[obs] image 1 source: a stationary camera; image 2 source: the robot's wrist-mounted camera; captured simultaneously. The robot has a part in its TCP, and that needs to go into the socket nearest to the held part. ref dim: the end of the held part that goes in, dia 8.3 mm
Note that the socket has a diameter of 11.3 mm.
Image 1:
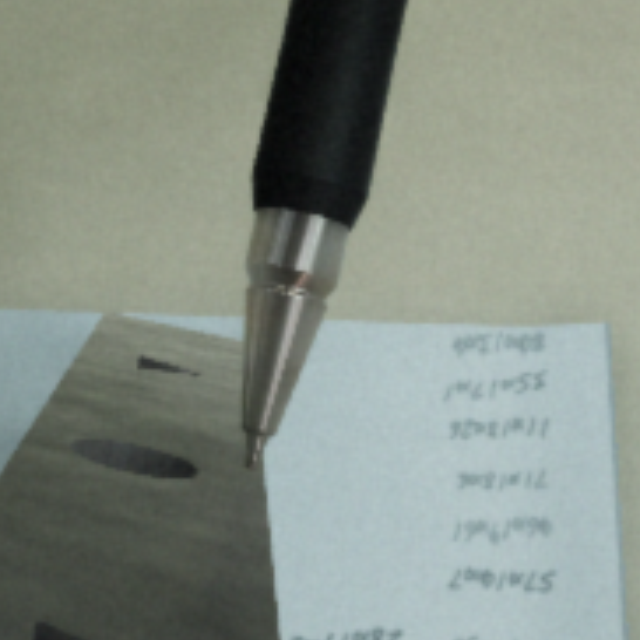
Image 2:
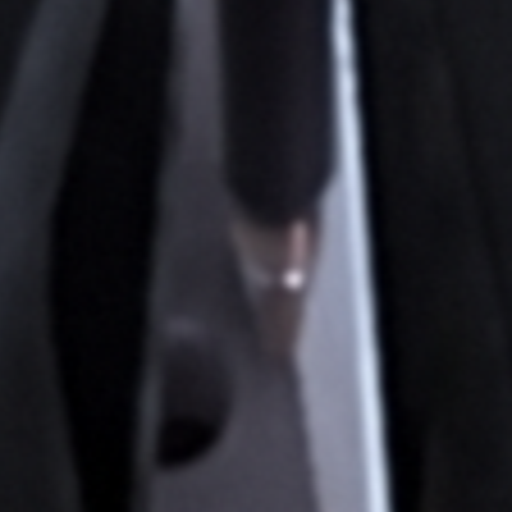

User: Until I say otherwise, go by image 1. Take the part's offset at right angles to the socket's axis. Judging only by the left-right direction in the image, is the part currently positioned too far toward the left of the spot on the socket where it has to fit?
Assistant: No
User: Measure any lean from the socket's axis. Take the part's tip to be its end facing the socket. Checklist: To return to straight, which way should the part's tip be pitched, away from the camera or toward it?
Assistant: The tip should be pitched 13° away from the camera.
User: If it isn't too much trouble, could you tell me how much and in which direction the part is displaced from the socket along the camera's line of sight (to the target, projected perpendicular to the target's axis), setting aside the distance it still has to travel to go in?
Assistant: 1 mm toward the camera
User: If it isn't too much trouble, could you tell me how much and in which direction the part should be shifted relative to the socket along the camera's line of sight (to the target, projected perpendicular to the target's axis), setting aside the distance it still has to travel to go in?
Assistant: 1 mm away from the camera
